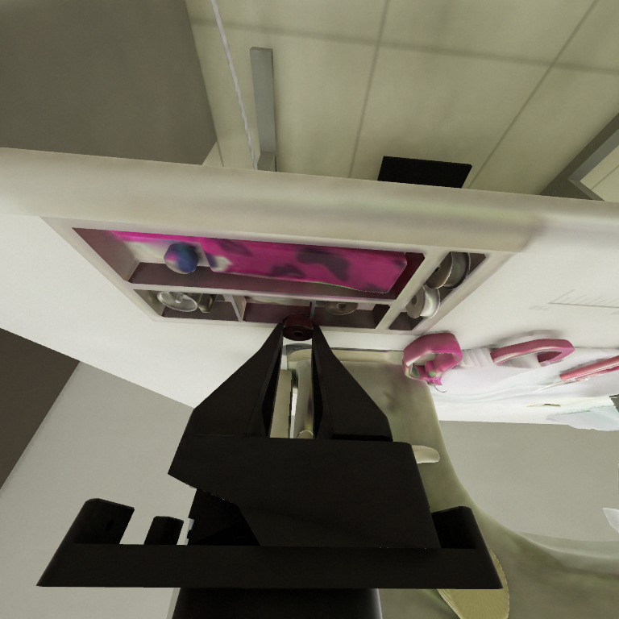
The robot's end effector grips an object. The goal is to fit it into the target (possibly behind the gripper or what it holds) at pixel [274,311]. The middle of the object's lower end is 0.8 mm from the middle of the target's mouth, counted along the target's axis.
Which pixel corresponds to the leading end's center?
(298, 322)

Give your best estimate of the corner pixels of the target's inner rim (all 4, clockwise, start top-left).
(231, 295), (312, 299), (309, 325), (242, 321)

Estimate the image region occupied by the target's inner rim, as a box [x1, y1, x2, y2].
[231, 295, 312, 325]

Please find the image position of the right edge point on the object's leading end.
(314, 323)

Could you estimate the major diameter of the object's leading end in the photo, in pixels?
32 px

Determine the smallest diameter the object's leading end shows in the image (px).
16 px

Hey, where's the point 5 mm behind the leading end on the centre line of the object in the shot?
(298, 329)

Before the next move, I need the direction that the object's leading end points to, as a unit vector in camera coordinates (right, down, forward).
[0.04, -0.83, 0.56]

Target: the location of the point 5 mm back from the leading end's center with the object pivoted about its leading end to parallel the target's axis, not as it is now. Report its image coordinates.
(298, 329)

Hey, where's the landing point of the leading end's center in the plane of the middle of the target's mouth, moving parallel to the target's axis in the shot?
(298, 321)

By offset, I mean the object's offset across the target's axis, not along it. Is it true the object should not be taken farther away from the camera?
Yes

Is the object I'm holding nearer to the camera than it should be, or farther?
It's farther than it should be.

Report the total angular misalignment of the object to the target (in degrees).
1°
